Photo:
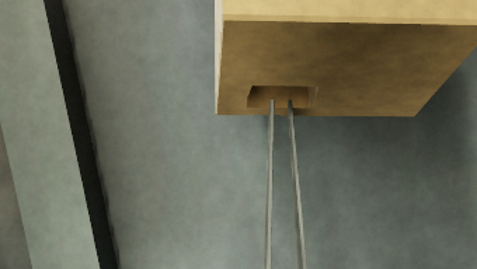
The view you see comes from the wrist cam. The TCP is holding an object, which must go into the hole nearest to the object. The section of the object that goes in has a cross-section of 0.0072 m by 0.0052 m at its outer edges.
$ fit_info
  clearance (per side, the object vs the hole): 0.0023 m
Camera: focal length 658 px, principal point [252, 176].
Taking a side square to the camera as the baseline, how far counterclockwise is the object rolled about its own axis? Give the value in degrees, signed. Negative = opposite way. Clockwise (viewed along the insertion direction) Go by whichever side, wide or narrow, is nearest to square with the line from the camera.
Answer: -8
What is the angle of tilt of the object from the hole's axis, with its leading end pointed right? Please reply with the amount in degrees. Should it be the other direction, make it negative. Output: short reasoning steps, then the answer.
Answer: Leading end at [280, 100]
20 mm back along its center line: [283, 219]
If it were straight, that would be at [285, 217]
The difference has a component of 1.9 px left
At about 6.21 px/mm, that's 1.9 / 6.21 = 0.3 mm
Its back end leans asin(0.3 / 20) = 1° that way, so its leading end points right
Answer: +1
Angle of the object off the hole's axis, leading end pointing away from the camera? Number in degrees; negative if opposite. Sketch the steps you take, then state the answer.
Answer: If it were straight, the object would be seen about 68° from end-on
It's seen about 75° from end-on
Its back end leans 75 - 68 = 7° away from the camera, so its leading end points toward the camera
Answer: -7
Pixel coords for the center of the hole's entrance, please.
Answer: [281, 97]
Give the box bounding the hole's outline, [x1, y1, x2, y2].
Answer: [245, 85, 320, 108]
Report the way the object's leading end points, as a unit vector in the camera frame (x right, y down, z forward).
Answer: [-0.01, -0.99, 0.15]
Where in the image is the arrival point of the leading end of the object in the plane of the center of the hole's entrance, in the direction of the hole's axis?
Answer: [280, 94]
